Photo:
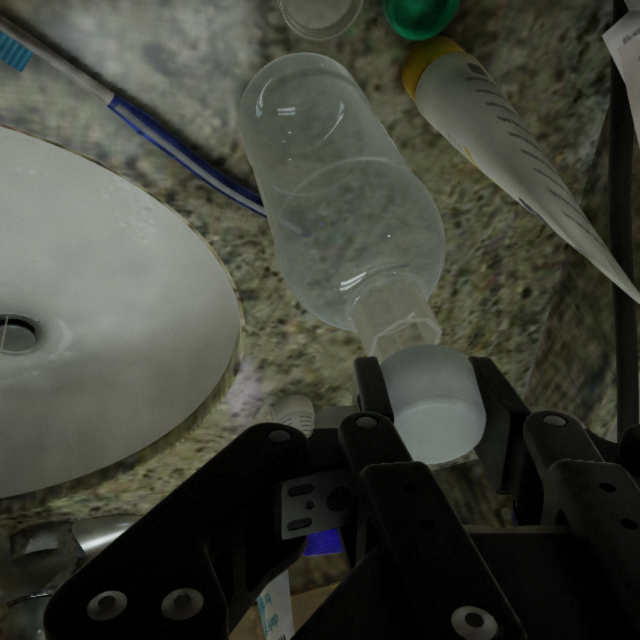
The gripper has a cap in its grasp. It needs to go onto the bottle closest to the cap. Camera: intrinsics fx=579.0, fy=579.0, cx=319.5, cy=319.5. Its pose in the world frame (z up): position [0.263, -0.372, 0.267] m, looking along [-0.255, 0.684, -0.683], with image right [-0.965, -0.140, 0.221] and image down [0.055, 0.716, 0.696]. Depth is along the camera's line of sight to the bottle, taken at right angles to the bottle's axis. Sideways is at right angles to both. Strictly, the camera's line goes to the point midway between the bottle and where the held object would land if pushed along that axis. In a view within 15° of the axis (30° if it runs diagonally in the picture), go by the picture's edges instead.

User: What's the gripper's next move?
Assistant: Tilt the cap's back end 9° right and 10° away from the camera, pivoting on its leading end. Then push it straight on.

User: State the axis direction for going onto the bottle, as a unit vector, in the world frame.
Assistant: [0.00, 0.00, -1.00]

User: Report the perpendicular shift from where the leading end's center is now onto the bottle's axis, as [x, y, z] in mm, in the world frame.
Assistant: [0.1, 0.4, 0.0]

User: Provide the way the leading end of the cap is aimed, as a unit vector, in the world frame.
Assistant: [-0.21, 0.07, -0.97]
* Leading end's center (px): (422, 381)
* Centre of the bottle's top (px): (405, 345)
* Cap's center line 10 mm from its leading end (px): (428, 408)
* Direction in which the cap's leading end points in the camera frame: [-0.02, -0.64, 0.77]
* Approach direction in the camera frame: [-0.22, -0.70, 0.68]
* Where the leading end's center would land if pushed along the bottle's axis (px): (406, 344)
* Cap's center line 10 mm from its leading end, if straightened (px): (435, 409)
